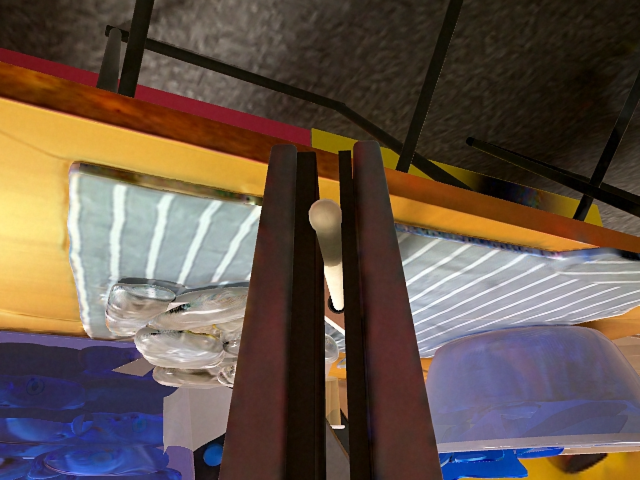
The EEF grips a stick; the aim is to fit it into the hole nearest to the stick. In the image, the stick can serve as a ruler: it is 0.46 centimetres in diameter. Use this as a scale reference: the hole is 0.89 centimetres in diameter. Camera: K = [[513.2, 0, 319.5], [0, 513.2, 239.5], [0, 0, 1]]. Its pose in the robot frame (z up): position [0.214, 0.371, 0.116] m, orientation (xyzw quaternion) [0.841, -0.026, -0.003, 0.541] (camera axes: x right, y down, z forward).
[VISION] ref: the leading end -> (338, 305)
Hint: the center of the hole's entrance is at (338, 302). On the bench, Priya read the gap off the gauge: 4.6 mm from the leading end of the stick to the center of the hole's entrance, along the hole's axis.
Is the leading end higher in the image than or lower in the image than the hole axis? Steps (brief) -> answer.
Leading end at (338, 305), hole at (338, 302)
Gap along the axis ≈ 4.6 mm
Pushed straight in, it lands at (338, 306)
Its miss has a component of 3.4 px down in the image
Scale that way ≈ 2.14 px/mm
Offset = 3.4 / 2.14 = 1.6 mm
Answer: lower
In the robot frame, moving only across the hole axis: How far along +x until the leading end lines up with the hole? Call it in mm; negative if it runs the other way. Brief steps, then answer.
Move right ≈ -0.1 mm, along [1.00, -0.03, 0.03]
Move down in the image ≈ -1.6 mm, along [-0.03, -0.21, 0.98]
x: -0.1 × 1.0 + -1.6 × -0.03 = -0.1 mm
Answer: -0.1
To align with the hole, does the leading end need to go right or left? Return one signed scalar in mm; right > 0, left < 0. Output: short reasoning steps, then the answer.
Leading end at (338, 305), hole at (338, 302)
Gap along the axis ≈ 4.6 mm
Pushed straight in, it lands at (338, 306)
Its miss has a component of 0.1 px right
Scale that way ≈ 2.14 px/mm
Offset = 0.1 / 2.14 = 0.0 mm
Answer: 0.0
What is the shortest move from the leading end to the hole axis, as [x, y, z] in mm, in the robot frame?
[0.0, 0.3, -1.5]
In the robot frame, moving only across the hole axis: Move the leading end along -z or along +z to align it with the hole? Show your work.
Move right ≈ -0.1 mm, along [1.00, -0.03, 0.03]
Move down in the image ≈ -1.6 mm, along [-0.03, -0.21, 0.98]
z: -0.1 × 0.03 + -1.6 × 0.98 = -1.6 mm
Answer: -z
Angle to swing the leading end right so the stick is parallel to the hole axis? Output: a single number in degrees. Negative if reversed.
-1
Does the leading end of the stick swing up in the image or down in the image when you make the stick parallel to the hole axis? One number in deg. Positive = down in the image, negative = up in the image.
1
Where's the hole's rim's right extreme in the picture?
(347, 302)
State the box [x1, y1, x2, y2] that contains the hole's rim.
[329, 293, 347, 312]
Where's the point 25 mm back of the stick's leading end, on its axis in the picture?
(338, 300)
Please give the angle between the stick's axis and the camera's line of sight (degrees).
4
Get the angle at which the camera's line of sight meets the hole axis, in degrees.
5
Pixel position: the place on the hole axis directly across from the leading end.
(338, 301)
